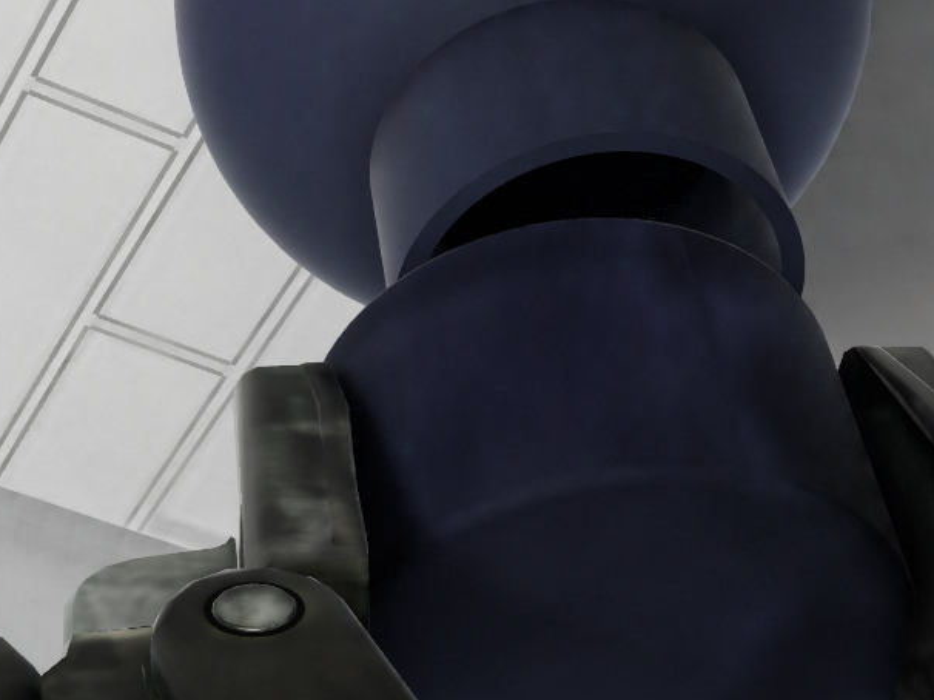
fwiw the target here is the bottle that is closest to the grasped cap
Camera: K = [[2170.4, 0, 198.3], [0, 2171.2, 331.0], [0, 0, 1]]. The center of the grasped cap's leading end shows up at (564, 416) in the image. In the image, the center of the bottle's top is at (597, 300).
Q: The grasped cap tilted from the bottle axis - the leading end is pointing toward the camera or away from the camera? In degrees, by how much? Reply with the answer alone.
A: Toward, 1 deg

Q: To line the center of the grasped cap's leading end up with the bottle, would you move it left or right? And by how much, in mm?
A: Right, 5.1 mm

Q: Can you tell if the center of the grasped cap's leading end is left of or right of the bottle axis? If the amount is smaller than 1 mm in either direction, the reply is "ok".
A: Left

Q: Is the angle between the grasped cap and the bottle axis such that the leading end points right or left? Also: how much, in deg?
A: Right, 1 deg

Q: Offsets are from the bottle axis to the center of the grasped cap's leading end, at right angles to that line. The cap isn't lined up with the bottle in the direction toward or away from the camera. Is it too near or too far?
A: Too near

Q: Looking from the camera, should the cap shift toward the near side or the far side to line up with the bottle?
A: Far side
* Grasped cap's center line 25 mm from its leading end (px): (616, 657)
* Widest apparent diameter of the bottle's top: 418 px
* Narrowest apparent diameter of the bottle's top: 309 px
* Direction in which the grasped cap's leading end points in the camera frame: [-0.02, -0.67, 0.75]
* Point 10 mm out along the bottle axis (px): (618, 375)
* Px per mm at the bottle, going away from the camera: 8.5
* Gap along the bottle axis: 18.9 mm
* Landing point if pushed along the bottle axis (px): (529, 269)
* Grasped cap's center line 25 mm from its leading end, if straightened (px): (621, 651)
